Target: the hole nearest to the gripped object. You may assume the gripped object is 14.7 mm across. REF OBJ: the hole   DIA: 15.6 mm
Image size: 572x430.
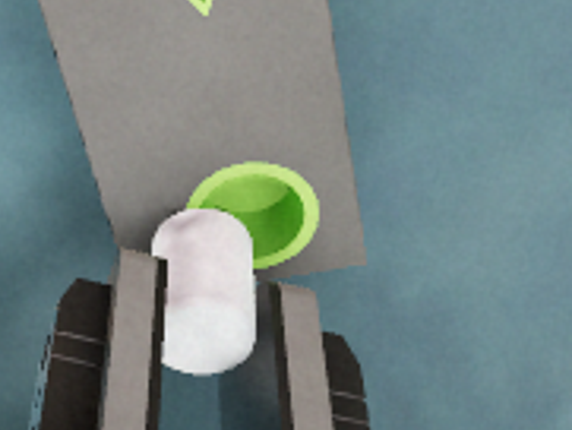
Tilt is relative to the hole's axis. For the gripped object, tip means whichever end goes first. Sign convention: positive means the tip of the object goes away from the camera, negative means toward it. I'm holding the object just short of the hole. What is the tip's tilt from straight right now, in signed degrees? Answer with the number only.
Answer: -4
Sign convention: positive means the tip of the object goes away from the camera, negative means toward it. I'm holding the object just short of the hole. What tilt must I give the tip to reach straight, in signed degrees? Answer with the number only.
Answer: 4
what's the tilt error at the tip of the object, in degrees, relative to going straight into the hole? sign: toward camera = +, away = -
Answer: +4°
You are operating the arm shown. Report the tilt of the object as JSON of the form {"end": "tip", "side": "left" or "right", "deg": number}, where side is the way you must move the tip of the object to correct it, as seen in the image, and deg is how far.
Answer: {"end": "tip", "side": "left", "deg": 2}
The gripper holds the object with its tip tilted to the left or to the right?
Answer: The tip is tilted to the right.
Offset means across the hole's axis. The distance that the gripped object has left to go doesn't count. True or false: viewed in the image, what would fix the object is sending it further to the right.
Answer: True
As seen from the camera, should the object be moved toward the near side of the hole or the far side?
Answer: near
